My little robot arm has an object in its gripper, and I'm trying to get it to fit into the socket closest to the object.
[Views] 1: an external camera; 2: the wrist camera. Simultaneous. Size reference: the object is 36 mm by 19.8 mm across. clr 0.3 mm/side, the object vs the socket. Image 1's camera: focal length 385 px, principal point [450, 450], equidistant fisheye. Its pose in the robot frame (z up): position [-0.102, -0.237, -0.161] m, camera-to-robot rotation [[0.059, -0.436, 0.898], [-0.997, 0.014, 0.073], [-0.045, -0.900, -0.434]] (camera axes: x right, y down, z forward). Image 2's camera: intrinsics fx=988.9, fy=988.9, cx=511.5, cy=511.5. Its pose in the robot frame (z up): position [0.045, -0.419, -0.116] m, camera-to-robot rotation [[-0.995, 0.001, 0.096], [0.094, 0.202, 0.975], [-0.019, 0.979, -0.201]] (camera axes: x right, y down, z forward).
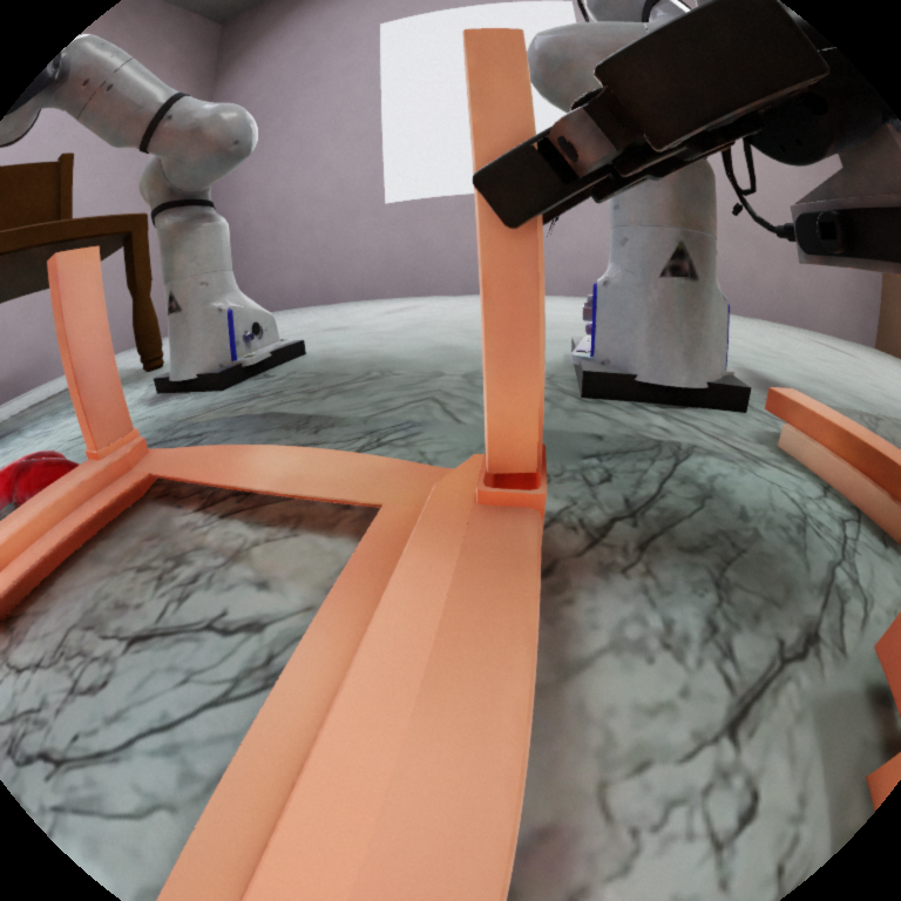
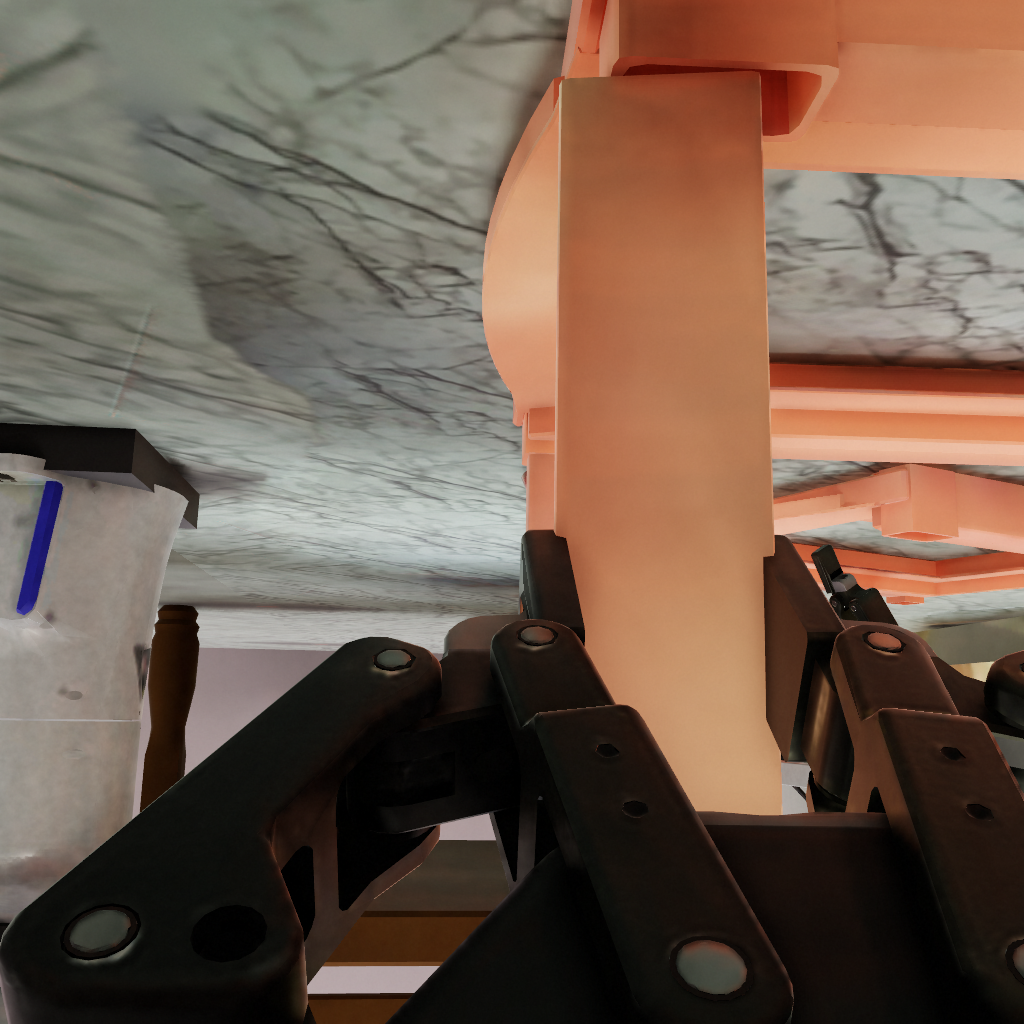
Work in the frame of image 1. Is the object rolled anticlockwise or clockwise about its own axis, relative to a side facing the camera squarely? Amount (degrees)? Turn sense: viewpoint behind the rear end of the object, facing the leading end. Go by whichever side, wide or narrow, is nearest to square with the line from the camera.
anticlockwise, 4.9°
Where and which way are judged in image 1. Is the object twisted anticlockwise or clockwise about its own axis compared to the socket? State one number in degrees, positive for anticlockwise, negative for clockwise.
8.0
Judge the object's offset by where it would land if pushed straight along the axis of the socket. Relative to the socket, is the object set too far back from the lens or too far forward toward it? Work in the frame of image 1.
Too far back from the lens, 10.4 mm.
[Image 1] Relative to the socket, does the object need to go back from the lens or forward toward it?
Forward toward the lens, 10.4 mm.
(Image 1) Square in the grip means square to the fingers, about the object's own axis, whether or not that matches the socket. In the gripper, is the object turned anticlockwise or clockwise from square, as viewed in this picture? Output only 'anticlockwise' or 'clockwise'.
anticlockwise
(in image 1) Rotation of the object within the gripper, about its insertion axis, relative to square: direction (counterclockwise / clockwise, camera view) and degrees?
counterclockwise, 7.9°
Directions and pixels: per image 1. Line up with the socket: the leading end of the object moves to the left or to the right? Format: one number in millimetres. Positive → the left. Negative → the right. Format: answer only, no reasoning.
-1.6
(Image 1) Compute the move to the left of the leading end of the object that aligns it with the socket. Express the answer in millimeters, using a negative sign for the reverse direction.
-1.6
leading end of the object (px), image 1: [510, 450]
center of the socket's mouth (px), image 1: [514, 463]
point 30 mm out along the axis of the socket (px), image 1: [516, 386]
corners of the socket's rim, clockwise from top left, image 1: [492, 442], [540, 444], [541, 491], [481, 487]
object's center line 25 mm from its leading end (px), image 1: [510, 390]
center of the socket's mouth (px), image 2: [713, 101]
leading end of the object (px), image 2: [656, 107]
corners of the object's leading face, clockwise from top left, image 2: [558, 78], [762, 70], [747, 133], [563, 139]
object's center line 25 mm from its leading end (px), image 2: [657, 230]
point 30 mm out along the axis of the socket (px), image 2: [717, 250]
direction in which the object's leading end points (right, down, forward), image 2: [0.02, -0.98, 0.19]
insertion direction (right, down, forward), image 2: [0.02, -0.98, 0.20]
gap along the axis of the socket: 0.2 mm
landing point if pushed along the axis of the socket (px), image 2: [656, 106]
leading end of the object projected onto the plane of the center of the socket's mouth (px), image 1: [510, 451]
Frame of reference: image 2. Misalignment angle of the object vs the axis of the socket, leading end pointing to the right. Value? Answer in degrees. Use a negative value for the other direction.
0.2
